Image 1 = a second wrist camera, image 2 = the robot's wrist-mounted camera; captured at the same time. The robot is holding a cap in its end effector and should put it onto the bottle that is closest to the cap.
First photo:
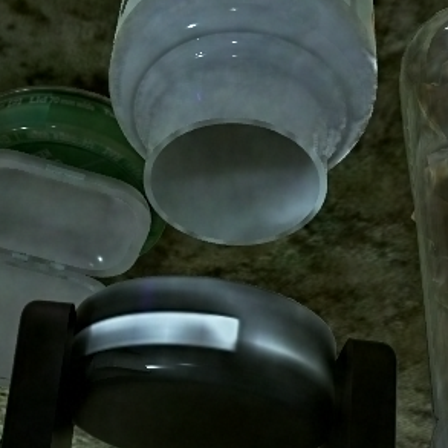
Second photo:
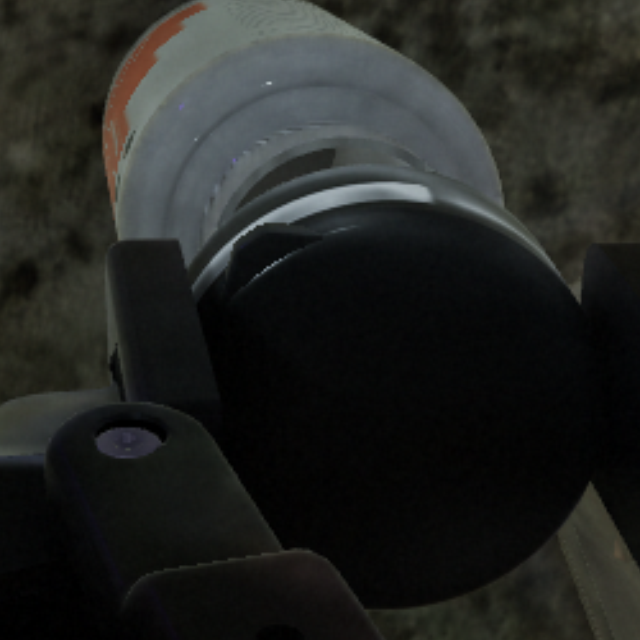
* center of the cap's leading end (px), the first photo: (203, 337)
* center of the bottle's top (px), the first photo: (234, 186)
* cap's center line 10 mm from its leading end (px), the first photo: (196, 399)
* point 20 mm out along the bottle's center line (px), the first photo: (227, 278)
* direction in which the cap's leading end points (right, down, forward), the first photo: [0.12, -0.88, 0.45]
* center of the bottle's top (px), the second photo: (343, 271)
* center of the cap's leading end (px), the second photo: (365, 355)
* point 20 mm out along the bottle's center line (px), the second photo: (375, 317)
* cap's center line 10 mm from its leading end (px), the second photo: (382, 402)
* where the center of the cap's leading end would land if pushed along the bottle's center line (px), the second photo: (317, 277)
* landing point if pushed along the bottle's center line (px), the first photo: (216, 187)

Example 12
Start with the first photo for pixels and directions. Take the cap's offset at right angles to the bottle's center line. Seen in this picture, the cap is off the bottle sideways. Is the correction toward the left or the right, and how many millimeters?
Toward the right, 3.0 mm

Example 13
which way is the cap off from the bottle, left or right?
left

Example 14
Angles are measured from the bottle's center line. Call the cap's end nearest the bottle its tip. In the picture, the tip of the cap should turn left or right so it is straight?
left

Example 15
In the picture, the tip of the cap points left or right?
right

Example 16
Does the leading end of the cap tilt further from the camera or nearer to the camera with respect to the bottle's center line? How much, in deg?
nearer, 9 deg

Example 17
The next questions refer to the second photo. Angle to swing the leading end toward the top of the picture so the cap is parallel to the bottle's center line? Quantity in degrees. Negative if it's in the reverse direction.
-9

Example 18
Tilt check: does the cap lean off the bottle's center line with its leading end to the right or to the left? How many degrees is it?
right, 1 deg
